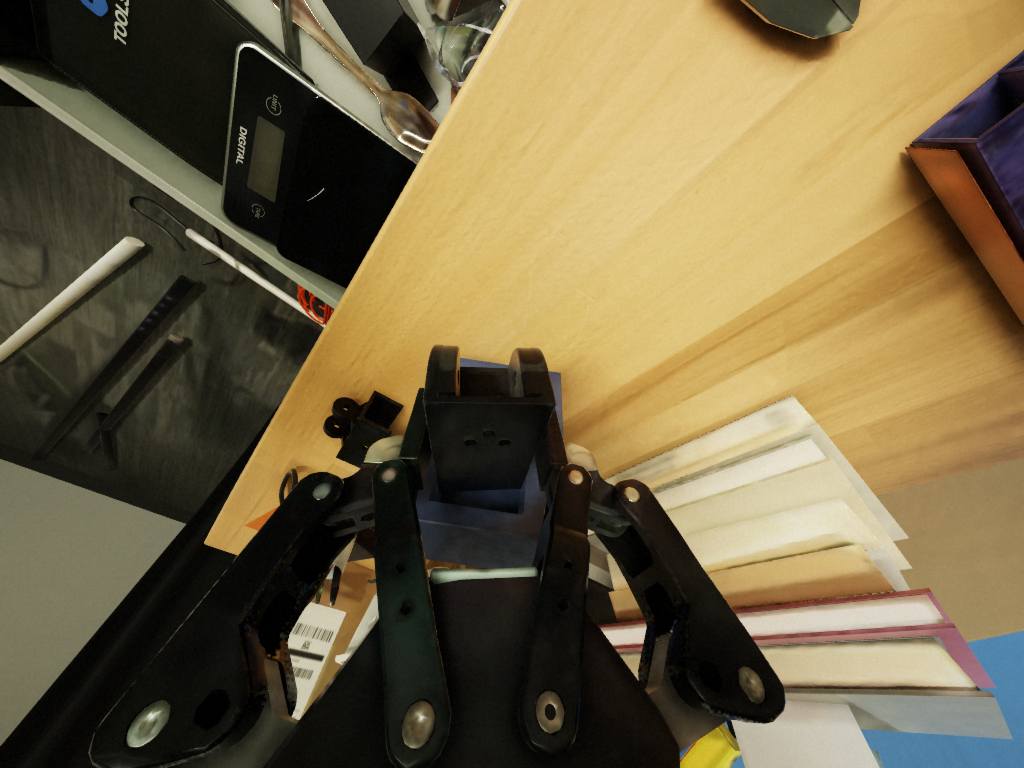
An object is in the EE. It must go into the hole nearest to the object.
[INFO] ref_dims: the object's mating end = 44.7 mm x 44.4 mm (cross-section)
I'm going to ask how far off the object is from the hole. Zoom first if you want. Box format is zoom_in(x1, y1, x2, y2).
zoom_in(310, 260, 590, 540)
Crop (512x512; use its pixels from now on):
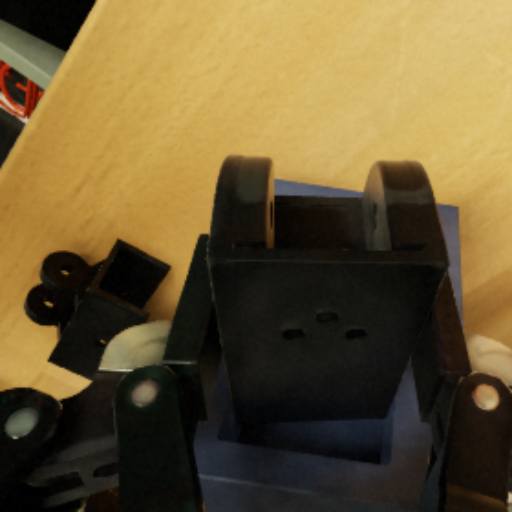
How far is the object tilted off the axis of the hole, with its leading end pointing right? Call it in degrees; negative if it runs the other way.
-1
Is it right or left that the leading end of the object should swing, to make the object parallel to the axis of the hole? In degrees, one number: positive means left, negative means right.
-1
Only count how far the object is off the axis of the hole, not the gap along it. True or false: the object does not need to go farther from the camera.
True
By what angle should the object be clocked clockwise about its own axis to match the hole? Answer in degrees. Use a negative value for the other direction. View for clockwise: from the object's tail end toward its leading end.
11
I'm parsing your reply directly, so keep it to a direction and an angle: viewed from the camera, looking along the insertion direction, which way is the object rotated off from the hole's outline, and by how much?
counterclockwise 11°
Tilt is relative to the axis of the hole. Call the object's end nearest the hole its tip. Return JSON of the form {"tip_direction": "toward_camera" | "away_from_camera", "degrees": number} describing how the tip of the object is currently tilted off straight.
{"tip_direction": "away_from_camera", "degrees": 10}
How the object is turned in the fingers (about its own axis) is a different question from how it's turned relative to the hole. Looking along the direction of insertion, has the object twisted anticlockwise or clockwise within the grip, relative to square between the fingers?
anticlockwise
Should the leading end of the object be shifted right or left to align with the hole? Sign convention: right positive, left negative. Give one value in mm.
2.8
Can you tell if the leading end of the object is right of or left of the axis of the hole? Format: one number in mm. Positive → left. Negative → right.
2.8
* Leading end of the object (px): [311, 353]
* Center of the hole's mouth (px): [317, 379]
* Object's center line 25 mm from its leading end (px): [315, 312]
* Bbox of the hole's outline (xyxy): [216, 309, 399, 466]
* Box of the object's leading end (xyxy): [234, 294, 387, 424]
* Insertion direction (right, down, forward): [-0.12, 0.76, 0.64]
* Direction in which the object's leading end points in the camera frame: [-0.13, 0.64, 0.76]
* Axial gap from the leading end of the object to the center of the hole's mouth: 5.6 mm
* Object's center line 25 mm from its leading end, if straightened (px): [315, 300]
